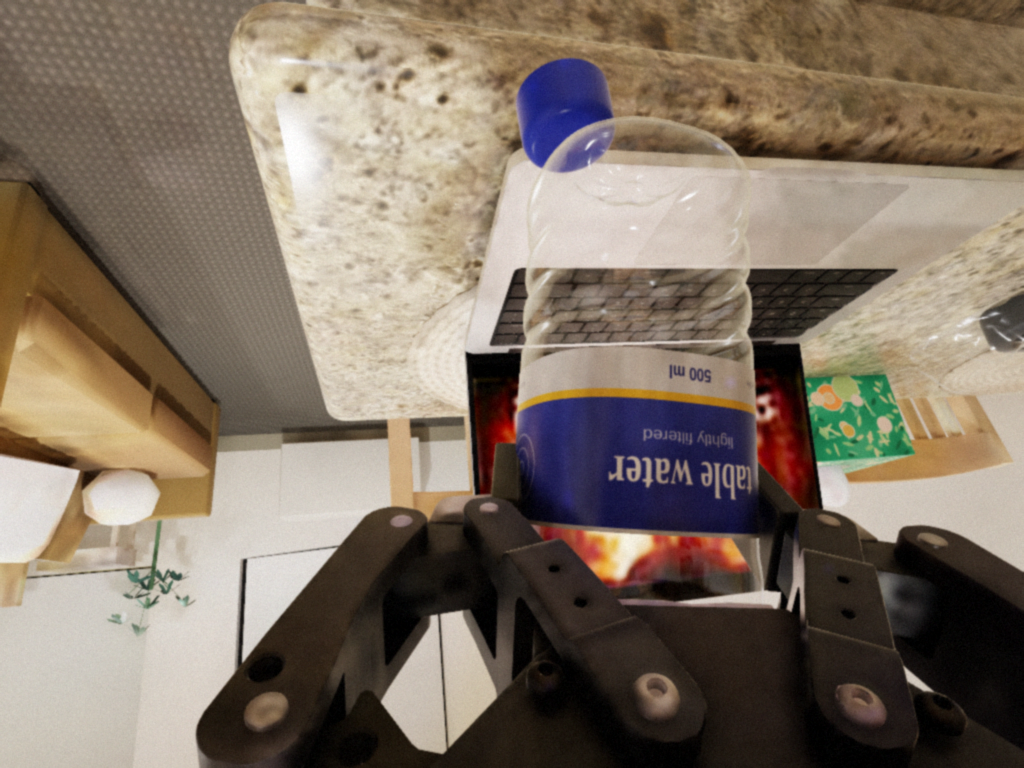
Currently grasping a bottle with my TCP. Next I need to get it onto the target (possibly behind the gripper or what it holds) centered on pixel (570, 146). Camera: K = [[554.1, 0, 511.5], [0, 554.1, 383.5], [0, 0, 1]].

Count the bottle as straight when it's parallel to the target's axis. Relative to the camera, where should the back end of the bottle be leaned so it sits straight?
Toward the camera
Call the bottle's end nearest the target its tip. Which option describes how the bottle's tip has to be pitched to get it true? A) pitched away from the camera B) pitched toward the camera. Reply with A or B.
A
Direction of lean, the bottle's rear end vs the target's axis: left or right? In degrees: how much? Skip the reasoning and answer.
left, 11 degrees
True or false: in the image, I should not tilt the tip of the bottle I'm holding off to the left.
False
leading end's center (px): [632, 169]
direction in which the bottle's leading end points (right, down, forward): [0.06, -0.98, 0.20]
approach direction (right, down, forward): [-0.11, -0.94, 0.34]
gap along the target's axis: 14.3 mm
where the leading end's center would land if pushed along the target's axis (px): [624, 133]
